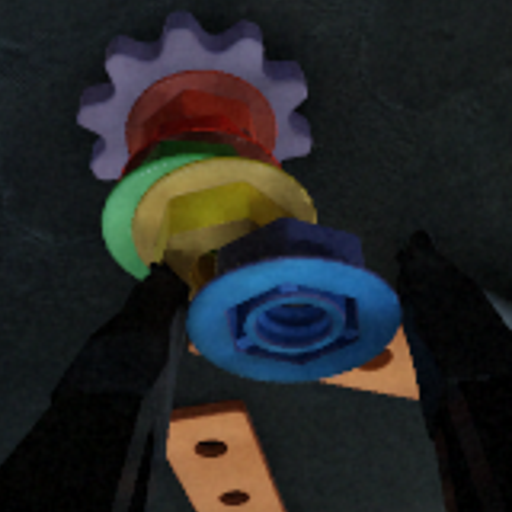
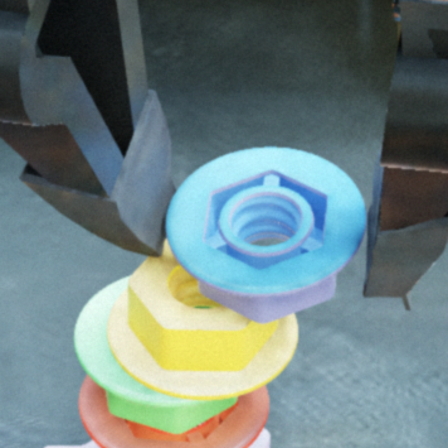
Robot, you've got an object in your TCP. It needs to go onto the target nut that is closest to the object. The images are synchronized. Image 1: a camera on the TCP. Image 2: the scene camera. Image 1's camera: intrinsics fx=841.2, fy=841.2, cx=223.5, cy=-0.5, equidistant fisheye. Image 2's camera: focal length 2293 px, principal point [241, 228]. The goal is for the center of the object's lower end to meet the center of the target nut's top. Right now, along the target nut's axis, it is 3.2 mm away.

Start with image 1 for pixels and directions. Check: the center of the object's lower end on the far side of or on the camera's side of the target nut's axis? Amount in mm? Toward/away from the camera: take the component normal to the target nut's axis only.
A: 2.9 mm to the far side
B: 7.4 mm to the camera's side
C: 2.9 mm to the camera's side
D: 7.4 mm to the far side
C

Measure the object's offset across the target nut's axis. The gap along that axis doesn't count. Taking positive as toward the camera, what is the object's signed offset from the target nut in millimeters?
+2.9 mm

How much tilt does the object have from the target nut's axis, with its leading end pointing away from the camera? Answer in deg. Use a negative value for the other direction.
-6

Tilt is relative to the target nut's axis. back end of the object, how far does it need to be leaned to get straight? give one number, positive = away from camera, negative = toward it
-6°

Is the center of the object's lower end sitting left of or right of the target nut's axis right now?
Right
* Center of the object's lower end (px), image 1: [291, 268]
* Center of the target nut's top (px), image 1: [227, 274]
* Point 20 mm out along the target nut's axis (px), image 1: [232, 361]
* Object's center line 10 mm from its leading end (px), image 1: [293, 315]
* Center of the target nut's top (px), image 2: [203, 282]
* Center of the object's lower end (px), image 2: [269, 266]
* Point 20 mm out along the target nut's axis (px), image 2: [206, 196]
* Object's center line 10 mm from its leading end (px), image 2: [266, 227]
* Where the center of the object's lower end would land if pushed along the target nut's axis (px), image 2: [268, 279]
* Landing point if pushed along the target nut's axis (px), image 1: [289, 255]
